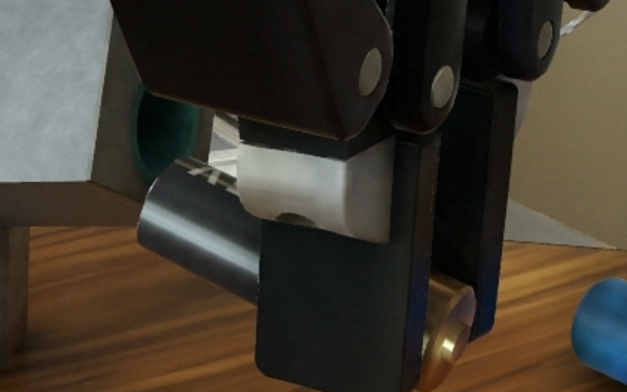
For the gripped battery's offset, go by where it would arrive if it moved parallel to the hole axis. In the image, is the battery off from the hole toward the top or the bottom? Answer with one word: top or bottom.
bottom
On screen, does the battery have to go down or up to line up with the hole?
Up
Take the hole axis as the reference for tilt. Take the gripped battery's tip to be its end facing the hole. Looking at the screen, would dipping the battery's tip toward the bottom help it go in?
Yes
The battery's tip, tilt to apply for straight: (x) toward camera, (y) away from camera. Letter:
y
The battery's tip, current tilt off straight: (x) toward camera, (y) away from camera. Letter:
x
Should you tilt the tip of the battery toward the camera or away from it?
away
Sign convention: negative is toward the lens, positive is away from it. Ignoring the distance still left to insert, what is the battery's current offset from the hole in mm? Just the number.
-8.3
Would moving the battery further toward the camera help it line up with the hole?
No
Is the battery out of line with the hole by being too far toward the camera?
Yes
